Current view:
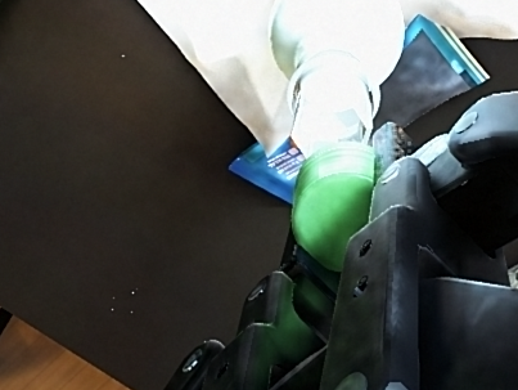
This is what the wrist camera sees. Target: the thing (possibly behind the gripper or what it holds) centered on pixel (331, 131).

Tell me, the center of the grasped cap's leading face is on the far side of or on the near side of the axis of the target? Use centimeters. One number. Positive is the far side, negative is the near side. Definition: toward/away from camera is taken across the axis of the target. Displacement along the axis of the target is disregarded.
1.10
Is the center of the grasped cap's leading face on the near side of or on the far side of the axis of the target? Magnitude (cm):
1.10 cm to the far side
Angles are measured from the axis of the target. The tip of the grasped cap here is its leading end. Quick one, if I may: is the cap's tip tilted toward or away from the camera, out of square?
Away
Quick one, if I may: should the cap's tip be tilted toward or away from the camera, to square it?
Toward
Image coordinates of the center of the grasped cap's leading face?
(346, 189)
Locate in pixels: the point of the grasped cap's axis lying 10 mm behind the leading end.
(347, 209)
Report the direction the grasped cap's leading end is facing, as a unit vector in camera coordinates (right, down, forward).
[0.01, -0.25, 0.97]
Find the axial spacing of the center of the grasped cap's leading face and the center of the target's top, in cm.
0.94
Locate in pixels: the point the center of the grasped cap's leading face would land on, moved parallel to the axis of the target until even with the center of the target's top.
(346, 168)
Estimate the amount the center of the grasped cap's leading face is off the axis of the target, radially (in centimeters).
1.17
